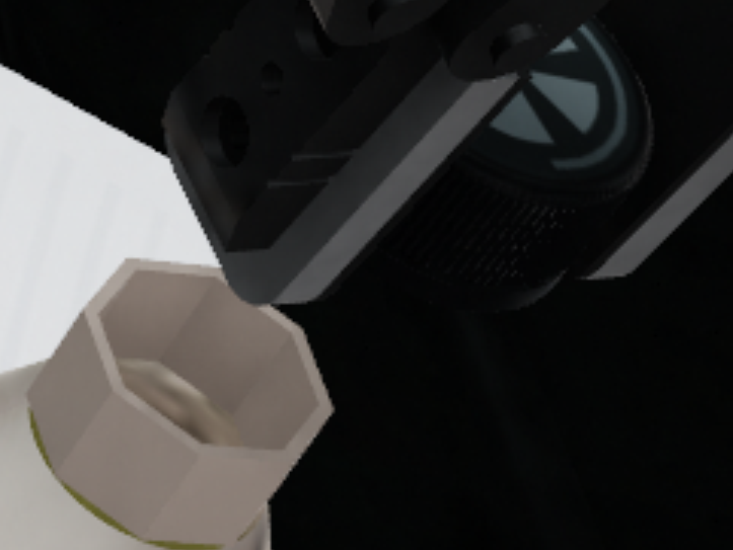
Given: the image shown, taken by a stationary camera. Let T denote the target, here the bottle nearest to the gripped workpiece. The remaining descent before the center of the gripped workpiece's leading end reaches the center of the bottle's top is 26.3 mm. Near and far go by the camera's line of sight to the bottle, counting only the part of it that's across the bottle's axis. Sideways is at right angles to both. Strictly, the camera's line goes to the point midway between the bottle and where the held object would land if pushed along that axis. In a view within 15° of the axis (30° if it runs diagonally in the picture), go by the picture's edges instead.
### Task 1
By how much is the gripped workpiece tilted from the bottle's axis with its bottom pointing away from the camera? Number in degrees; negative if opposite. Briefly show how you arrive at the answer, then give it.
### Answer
Bottom at [417, 176]
10 mm back along its center line: [472, 106]
If it were straight, that would be at [469, 102]
The difference has a component of 0.8 px toward the camera
At about 6.47 px/mm, that's 0.8 / 6.47 = 0.1 mm
Its top leans asin(0.1 / 10) = 1° that way, so its bottom points away from the camera
Answer: +1

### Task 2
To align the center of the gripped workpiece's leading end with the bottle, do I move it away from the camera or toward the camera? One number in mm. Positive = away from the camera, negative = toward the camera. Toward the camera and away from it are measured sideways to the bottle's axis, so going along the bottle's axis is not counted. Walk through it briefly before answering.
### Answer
Bottom at [417, 176], bottle at [209, 358]
Gap along the axis ≈ 26.3 mm
Pushed straight on, it lands at [286, 363]
Its miss has a component of 40.0 px away from the camera
Scale that way ≈ 6.67 px/mm
Offset = 40.0 / 6.67 = 6.0 mm
Answer: -6.0

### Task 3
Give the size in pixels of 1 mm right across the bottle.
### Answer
10.8

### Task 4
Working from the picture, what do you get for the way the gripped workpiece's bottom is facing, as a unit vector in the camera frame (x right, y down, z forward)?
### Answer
[-0.43, 0.61, 0.67]

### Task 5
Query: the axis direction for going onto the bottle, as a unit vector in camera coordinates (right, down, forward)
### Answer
[-0.41, 0.64, 0.66]
